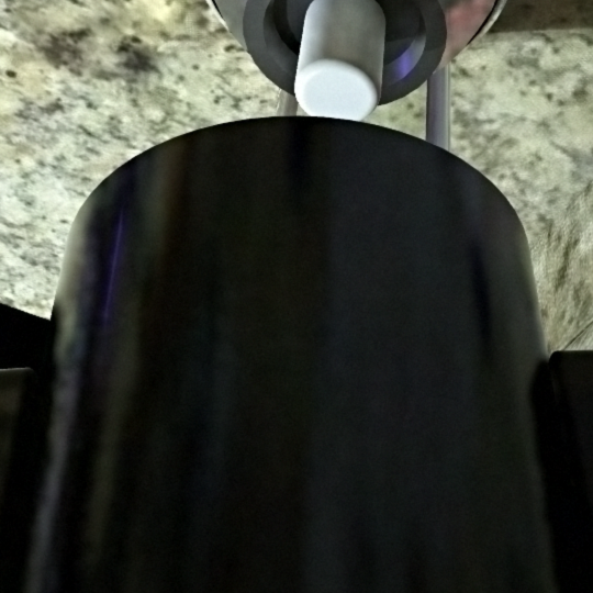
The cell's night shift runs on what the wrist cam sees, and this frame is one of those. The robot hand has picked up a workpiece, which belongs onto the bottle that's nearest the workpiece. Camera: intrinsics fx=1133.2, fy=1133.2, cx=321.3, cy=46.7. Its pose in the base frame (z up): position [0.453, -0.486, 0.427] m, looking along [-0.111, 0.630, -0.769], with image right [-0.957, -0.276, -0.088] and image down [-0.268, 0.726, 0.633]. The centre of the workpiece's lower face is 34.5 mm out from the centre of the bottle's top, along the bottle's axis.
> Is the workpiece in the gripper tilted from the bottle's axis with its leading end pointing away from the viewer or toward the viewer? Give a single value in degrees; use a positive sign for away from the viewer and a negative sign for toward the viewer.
-1.2
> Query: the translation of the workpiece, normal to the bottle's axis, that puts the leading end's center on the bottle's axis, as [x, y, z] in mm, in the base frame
[-2.5, 2.9, 0.0]
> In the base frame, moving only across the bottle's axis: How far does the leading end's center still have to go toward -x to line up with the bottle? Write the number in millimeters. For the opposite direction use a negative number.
+3
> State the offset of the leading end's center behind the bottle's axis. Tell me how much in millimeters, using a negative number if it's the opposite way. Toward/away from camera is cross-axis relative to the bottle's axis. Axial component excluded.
-3
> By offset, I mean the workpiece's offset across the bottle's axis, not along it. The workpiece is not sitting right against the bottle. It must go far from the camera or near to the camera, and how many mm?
Far from the camera, by 3 mm.
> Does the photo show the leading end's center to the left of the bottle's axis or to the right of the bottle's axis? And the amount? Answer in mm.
Left, 2 mm
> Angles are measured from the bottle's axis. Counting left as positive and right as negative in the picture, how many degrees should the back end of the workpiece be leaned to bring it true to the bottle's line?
5.4°
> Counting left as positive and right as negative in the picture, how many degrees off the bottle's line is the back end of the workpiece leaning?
-5.4°
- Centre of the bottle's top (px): x=336, y=97
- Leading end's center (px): x=298, y=279
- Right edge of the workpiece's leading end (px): x=525, y=290
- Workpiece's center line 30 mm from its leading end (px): x=294, y=544
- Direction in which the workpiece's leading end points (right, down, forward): [0.00, -0.66, 0.75]
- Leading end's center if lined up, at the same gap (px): x=312, y=299
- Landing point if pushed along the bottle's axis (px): x=324, y=77
